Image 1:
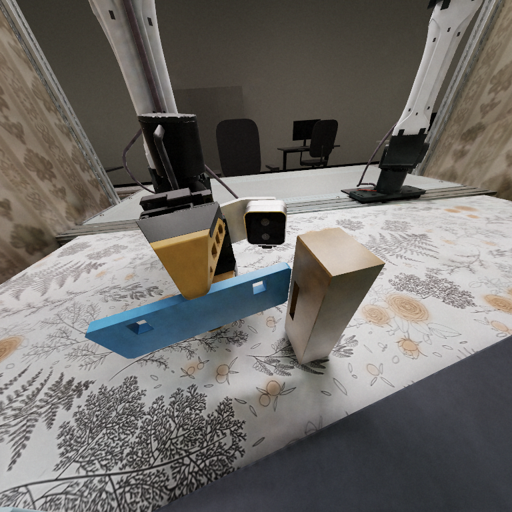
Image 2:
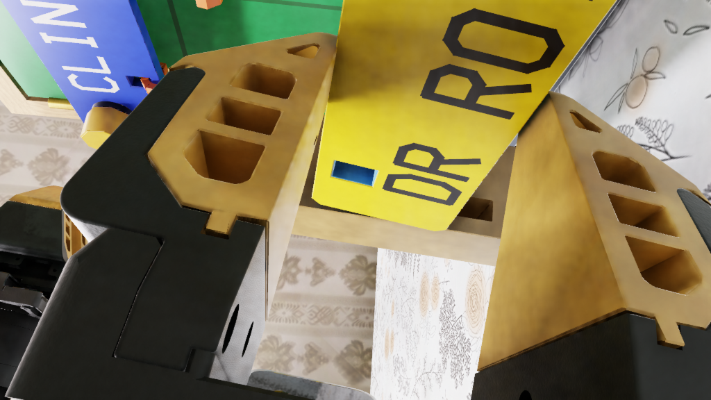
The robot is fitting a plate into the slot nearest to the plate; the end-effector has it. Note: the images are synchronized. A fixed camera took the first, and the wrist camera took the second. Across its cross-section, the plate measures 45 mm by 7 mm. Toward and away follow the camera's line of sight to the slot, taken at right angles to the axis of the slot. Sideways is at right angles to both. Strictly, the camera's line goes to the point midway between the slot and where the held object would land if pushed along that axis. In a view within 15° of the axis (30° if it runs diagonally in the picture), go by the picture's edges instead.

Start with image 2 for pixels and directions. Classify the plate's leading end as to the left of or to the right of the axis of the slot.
left
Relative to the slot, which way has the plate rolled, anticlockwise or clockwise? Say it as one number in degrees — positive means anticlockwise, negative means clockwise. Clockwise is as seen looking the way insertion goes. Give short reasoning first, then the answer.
Across its leading end, its midline runs from (317, 194) to (440, 223)
Matched to the slot, that would run from (316, 197) to (440, 219)
So it's rolled about 4° clockwise
Answer: -4
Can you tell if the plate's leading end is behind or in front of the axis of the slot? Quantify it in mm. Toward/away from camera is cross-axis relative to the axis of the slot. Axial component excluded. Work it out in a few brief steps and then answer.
Image 2: leading end at (379, 208), slot at (427, 200)
Image 1: leading end at (287, 283), slot at (293, 302)
Let g be the gap along the axis, d the offset away from image 2's camera, and s the offset to the right in image 2
s ≈ -13.4 mm
In image 2 it looks -10.4 mm out along the axis: 0.44 g + 0.89 d + 0.07 s = -10.4
In image 1 it looks 0.2 mm out along the axis: 0.95 g - 0.07 d + 0.31 s = 0.2
Solving: g = 3.7 mm, d = -12.4 mm
Answer: in front, 12.4 mm
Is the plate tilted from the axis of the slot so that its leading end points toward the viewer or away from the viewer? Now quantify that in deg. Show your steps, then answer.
If it were straight, the plate would be seen about 23° from end-on
It's seen about 28° from end-on
Its back end leans 28 - 23 = 5° away from the viewer, so its leading end points toward the viewer
Answer: toward, 5°
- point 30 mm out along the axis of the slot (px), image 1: (258, 311)
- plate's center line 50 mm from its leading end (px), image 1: (224, 304)
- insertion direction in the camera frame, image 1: [0.96, -0.20, 0.17]
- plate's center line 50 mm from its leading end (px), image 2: (416, 121)
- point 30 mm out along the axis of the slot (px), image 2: (450, 161)
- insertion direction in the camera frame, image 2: [-0.10, 0.38, 0.92]
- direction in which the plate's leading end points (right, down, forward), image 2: [-0.15, 0.45, 0.88]
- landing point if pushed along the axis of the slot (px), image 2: (377, 212)
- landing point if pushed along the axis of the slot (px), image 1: (291, 282)
